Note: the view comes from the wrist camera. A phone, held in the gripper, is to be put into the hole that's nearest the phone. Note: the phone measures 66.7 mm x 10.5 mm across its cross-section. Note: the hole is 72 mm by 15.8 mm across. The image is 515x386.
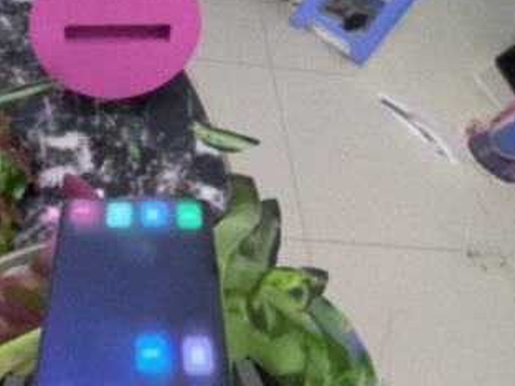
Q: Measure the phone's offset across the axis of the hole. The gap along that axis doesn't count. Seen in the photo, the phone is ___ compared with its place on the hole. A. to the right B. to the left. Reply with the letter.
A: B
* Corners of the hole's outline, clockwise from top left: (63, 25), (171, 24), (169, 43), (65, 45)
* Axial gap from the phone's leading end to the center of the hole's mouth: 117.9 mm
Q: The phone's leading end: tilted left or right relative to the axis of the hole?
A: Right
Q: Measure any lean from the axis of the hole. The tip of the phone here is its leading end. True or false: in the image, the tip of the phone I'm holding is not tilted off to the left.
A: True
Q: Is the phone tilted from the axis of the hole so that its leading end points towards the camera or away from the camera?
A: Towards
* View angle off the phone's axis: 66°
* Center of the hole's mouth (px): (118, 34)
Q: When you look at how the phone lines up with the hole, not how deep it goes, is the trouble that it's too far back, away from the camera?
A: Yes
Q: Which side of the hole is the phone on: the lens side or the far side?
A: the far side
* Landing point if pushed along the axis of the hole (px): (114, 55)
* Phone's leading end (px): (137, 201)
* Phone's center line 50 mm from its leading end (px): (134, 333)
